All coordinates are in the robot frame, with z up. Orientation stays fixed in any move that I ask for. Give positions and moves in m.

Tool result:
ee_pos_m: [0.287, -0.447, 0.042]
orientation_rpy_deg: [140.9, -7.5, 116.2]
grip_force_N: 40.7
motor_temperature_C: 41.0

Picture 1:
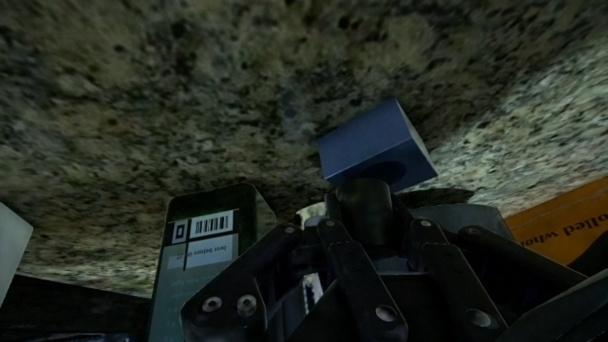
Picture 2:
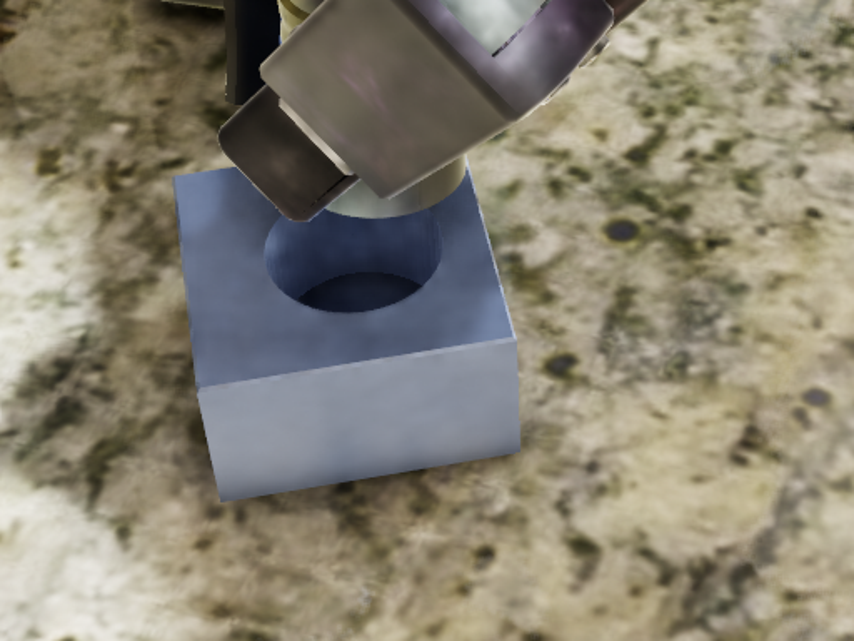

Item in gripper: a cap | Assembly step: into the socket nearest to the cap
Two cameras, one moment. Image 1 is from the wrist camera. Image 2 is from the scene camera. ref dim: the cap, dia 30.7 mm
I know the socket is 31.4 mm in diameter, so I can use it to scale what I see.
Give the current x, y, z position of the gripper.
[0.287, -0.447, 0.042]

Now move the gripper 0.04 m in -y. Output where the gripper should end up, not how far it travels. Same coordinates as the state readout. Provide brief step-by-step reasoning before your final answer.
Now at [0.287, -0.447, 0.042]
Move by [0.000, -0.040, 0.000]
x: 0.287 + 0.000 = 0.287
y: -0.447 - 0.040 = -0.487
z: 0.042 + 0.000 = 0.042
=> [0.287, -0.487, 0.042]
